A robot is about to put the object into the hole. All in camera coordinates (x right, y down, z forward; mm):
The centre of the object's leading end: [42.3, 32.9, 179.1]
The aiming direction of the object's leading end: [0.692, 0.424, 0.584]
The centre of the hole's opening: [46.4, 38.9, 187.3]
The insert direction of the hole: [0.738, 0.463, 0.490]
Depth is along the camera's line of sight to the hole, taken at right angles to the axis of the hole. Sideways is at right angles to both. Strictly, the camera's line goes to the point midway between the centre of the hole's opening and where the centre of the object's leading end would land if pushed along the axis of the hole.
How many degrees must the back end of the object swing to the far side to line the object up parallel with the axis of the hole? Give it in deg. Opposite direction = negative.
6.4

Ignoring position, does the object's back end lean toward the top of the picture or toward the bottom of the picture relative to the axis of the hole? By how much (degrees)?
Down, 0.8°

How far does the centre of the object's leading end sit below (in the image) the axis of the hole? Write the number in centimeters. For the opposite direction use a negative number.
-0.3

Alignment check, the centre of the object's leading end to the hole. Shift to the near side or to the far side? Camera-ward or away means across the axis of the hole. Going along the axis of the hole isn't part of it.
Far side
